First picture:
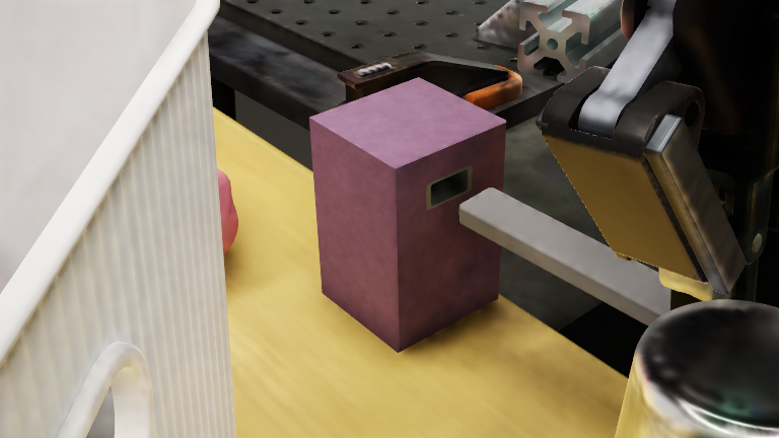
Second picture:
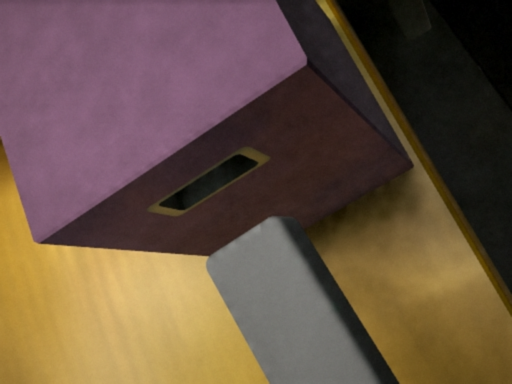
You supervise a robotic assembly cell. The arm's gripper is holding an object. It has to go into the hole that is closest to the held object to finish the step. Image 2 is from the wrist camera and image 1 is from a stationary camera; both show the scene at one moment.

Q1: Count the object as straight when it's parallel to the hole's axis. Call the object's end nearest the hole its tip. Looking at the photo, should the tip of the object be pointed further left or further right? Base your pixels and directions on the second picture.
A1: It should be pointed further right.
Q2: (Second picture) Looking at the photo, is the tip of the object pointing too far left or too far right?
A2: It's pointing too far left.
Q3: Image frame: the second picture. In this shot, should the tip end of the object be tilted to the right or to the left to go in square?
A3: It should be tilted to the right.
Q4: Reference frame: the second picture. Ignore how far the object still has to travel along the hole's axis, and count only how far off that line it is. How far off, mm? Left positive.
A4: -2.0 mm
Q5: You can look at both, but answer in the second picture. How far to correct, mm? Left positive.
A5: 2.0 mm
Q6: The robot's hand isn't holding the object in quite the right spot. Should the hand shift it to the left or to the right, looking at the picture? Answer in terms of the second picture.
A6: It should shift it to the left.
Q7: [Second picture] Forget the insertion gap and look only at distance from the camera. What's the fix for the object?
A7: Move it toward the camera.
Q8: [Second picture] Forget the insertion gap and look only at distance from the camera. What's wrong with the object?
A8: Too far from the camera.
